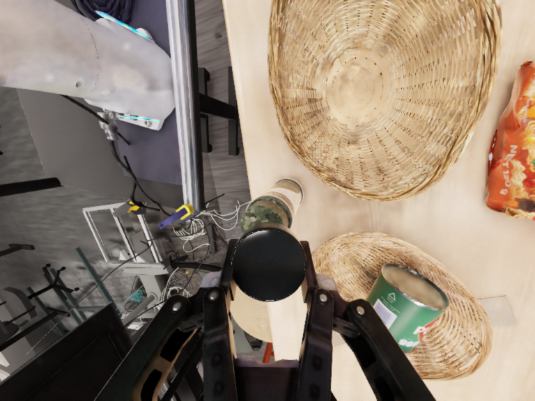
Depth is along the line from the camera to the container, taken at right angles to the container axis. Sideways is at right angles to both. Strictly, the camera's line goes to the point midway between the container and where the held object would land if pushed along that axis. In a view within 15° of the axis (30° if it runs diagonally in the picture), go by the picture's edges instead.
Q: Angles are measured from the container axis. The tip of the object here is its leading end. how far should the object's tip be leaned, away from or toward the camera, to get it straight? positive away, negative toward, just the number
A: -19.1°
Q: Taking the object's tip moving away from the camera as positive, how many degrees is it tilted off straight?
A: 19.1°
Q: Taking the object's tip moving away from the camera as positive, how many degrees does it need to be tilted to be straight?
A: -19.1°
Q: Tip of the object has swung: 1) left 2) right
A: 1
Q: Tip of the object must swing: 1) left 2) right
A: 2
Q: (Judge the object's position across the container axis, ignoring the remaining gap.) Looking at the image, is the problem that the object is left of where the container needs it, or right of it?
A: It's right of it.
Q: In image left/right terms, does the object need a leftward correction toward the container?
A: Yes
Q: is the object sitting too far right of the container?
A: yes
